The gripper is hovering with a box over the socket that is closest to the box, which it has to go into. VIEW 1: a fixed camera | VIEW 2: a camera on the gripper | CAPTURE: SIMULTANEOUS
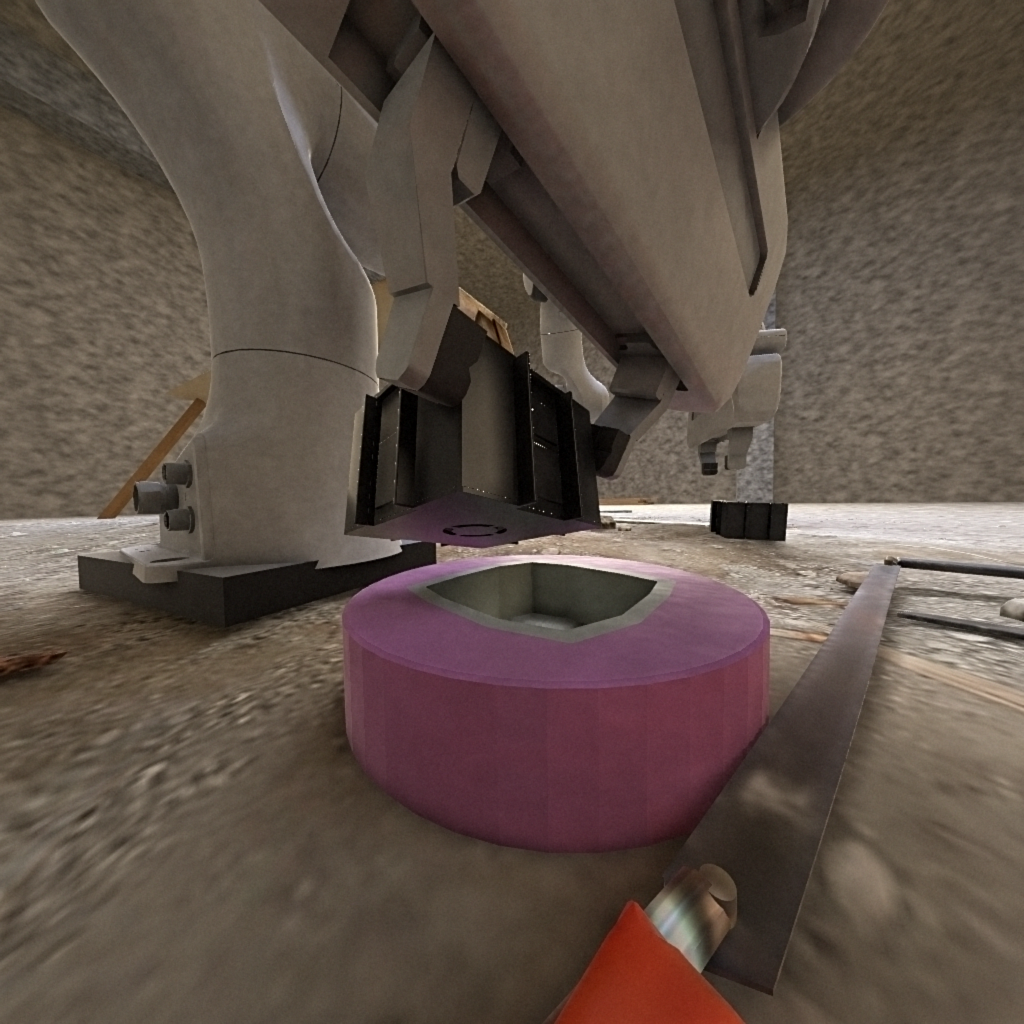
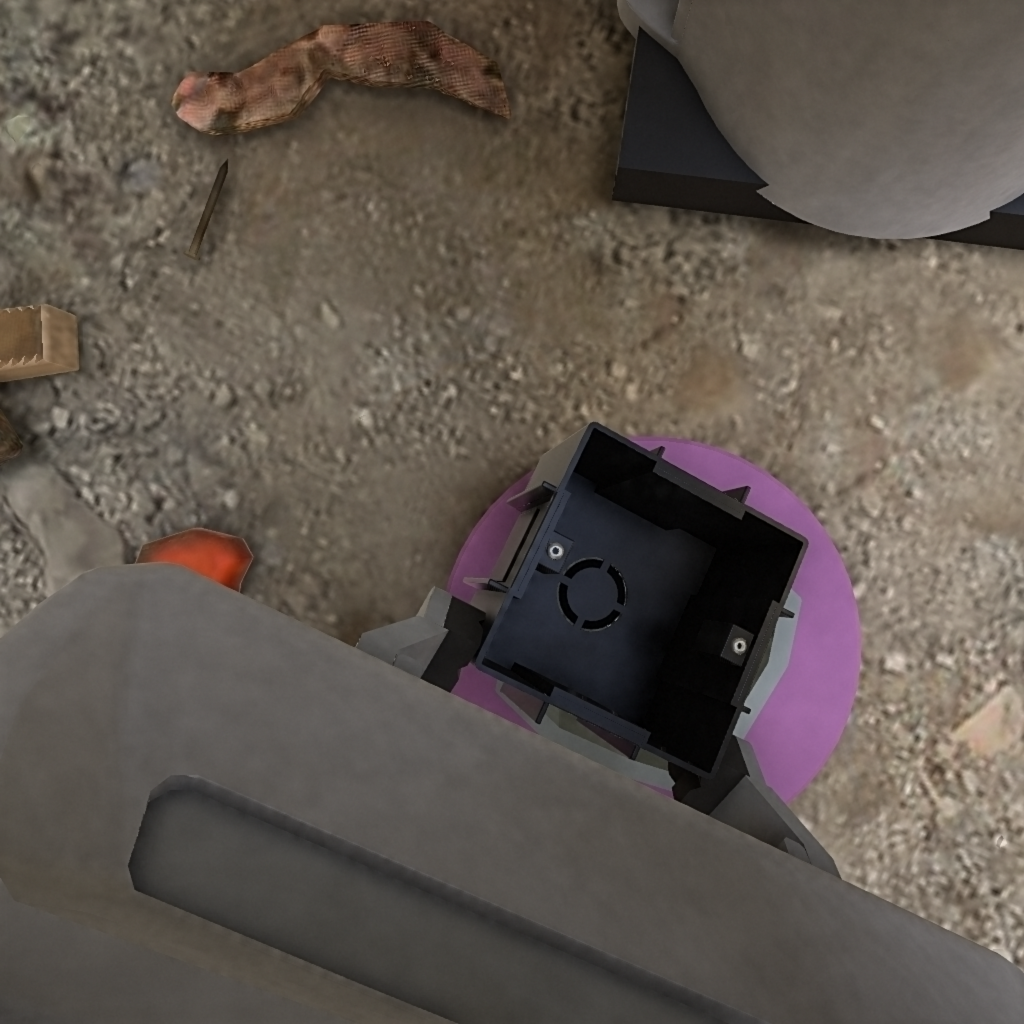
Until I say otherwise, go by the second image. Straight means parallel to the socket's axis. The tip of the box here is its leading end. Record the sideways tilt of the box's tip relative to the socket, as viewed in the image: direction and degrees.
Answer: Left, 15°
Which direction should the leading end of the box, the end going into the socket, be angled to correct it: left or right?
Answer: right
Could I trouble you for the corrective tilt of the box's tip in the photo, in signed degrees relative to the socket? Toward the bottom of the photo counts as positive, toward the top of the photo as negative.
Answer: -6°
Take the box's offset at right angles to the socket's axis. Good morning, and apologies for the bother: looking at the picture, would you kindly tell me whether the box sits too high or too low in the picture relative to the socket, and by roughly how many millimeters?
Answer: Too high, by 20.0 mm
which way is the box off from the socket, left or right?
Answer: left
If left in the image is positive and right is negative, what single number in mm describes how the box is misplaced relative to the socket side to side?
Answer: +19.5 mm
